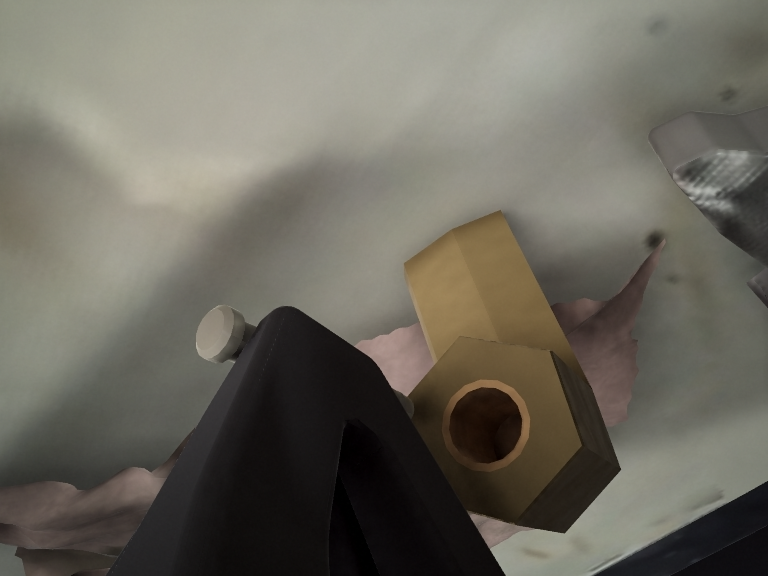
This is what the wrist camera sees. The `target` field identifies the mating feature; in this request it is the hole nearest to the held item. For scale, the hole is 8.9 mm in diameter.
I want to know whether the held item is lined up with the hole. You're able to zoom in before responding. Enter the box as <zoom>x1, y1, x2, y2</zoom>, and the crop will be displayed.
<zoom>260, 216, 620, 576</zoom>
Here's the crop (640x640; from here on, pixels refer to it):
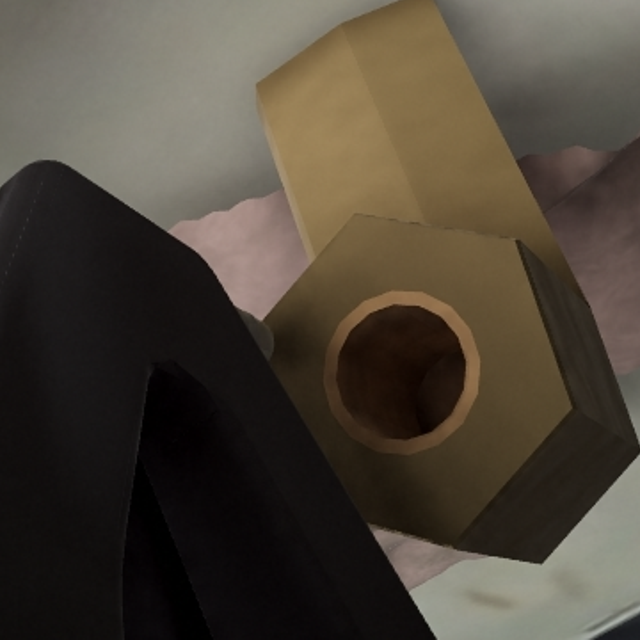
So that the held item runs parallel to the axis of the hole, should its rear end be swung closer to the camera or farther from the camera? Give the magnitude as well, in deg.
closer, 17.1 deg
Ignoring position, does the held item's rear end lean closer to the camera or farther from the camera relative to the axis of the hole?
farther
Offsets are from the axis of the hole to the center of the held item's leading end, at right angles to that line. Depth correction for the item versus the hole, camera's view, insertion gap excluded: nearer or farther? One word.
nearer
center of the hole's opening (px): (399, 371)
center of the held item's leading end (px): (253, 348)
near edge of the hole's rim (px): (461, 398)
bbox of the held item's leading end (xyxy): [231, 319, 276, 377]
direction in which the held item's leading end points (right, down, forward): [0.64, 0.37, 0.67]
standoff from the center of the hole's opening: 2.9 mm
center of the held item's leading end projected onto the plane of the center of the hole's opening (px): (270, 355)
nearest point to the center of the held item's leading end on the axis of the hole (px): (385, 364)
